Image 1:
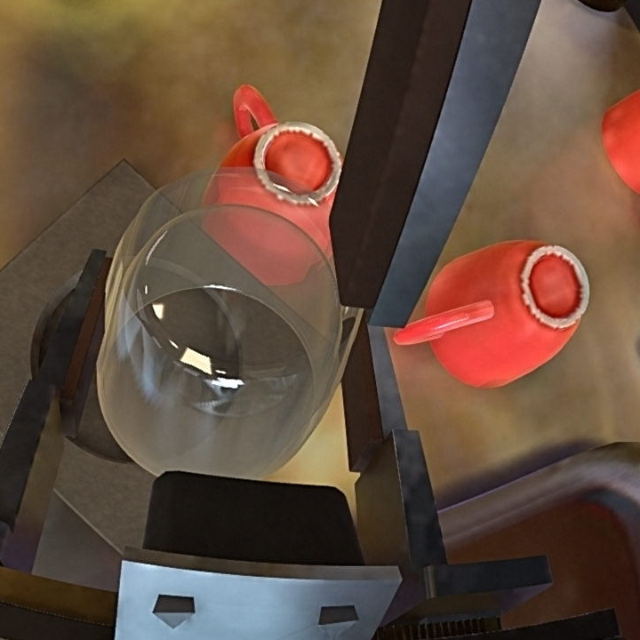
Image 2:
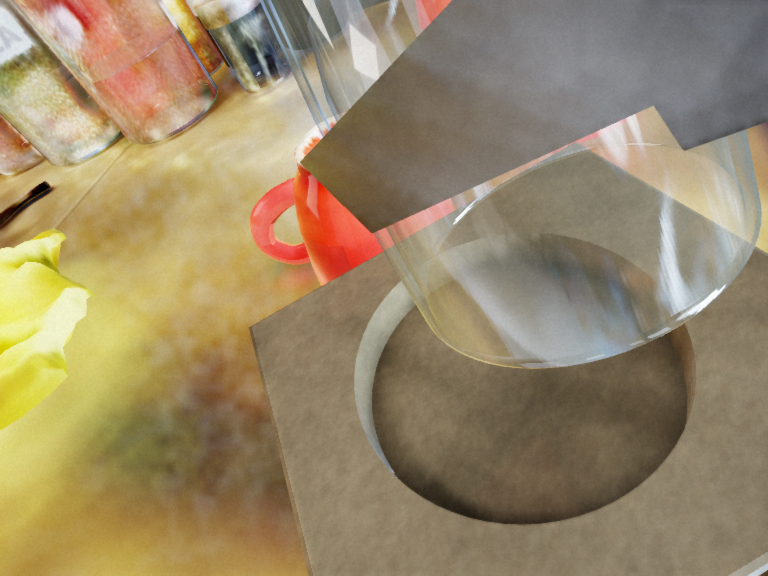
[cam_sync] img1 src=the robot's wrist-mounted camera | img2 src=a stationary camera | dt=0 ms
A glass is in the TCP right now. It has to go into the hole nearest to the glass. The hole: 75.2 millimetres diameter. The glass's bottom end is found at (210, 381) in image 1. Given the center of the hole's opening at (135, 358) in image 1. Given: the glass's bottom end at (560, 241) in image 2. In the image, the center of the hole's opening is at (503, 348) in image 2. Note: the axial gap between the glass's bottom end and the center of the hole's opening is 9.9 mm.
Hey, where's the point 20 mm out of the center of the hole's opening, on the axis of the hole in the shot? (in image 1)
(130, 350)
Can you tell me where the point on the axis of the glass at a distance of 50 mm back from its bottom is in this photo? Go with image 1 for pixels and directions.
(229, 319)
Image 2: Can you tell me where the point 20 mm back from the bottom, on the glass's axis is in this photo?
(532, 173)
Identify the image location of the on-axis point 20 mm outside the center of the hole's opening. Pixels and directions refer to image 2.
(488, 296)
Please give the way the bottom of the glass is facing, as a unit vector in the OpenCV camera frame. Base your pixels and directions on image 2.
[0.51, 0.67, 0.54]
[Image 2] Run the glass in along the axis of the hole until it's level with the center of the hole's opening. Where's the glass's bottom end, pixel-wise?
(562, 268)
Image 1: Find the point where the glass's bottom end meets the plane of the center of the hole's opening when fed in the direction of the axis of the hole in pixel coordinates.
(209, 383)
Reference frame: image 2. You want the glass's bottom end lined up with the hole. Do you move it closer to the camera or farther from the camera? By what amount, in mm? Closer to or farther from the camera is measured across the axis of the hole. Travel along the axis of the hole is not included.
Closer, 21 mm
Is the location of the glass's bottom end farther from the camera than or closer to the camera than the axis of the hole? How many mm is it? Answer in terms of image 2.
Farther, 21 mm
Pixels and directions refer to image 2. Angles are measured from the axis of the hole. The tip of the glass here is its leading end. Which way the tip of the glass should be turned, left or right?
It should be turned to the left.
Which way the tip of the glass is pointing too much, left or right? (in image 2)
It points too much to the right.
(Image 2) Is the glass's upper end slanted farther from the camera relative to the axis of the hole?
Yes
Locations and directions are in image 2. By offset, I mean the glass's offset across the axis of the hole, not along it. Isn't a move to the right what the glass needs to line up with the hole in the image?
No
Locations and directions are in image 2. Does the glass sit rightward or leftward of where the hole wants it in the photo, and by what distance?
Rightward, 17 mm
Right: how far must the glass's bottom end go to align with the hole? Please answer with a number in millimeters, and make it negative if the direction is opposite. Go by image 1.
-26
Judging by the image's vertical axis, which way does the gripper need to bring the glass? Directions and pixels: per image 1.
Up
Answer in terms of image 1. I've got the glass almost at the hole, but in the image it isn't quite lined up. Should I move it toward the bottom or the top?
top
